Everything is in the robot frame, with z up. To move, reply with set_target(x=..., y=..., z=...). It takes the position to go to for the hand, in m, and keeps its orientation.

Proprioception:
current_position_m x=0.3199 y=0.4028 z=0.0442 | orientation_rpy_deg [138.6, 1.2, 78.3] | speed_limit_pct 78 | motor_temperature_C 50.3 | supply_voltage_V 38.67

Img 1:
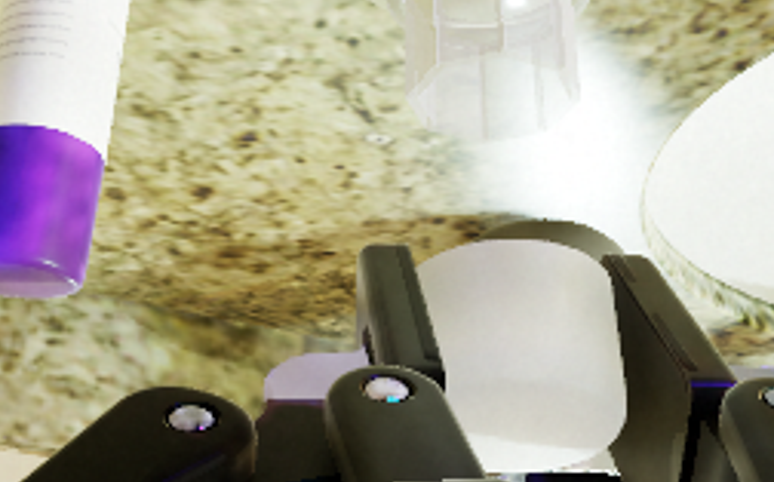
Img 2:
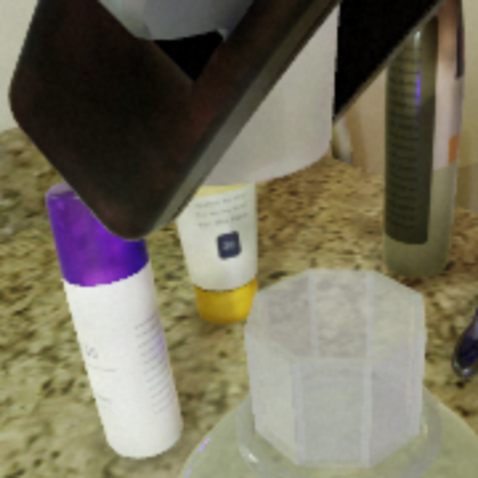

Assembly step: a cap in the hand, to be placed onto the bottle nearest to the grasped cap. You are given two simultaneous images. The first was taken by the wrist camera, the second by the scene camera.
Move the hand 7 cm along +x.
set_target(x=0.3899, y=0.4028, z=0.0442)

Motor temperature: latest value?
50.3 C

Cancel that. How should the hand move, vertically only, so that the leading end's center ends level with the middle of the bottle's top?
set_target(x=0.3199, y=0.4028, z=0.0230)
